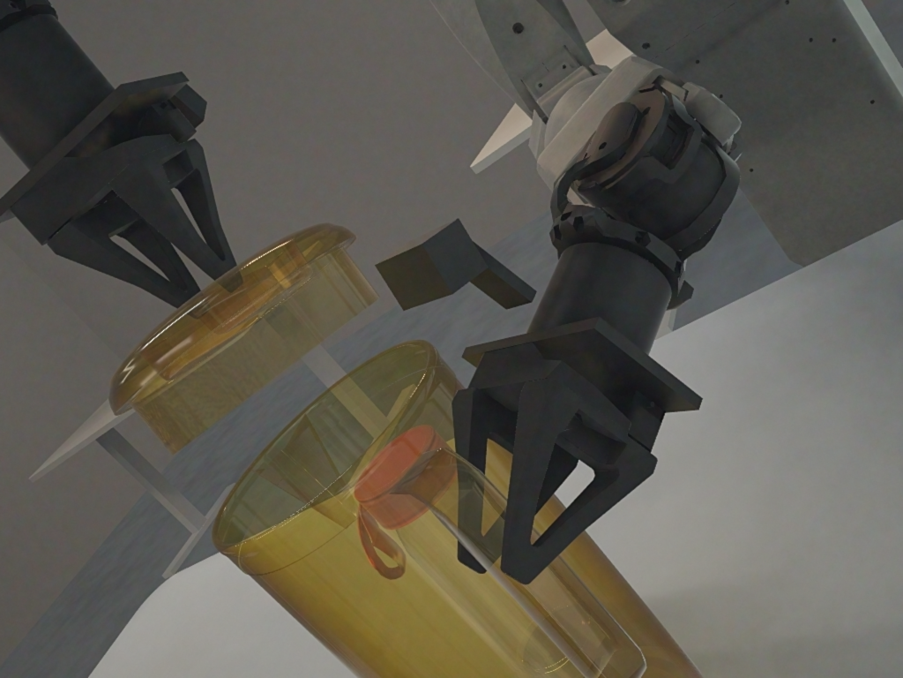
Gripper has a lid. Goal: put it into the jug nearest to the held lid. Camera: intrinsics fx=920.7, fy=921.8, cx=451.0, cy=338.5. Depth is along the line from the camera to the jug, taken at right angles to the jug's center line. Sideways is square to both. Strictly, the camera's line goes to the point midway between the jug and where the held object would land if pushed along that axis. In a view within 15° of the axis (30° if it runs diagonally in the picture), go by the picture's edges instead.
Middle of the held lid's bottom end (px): [278, 374]
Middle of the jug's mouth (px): [320, 436]
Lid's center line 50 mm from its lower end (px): [218, 297]
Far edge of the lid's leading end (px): [276, 375]
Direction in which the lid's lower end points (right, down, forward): [0.60, 0.79, 0.09]
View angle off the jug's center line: 75.4°
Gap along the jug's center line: 37 mm
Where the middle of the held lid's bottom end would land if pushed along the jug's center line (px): [326, 425]
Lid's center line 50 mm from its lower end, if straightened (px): [211, 302]

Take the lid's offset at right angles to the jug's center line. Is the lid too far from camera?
Yes

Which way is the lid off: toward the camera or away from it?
Away from the camera, 11 mm.

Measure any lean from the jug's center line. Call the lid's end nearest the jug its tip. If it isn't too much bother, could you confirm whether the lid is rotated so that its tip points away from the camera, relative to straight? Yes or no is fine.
No

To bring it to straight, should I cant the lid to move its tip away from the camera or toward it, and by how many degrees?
Tip away from the camera, 9.8°

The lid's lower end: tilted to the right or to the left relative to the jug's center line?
Left

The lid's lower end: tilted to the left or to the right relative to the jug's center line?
Left
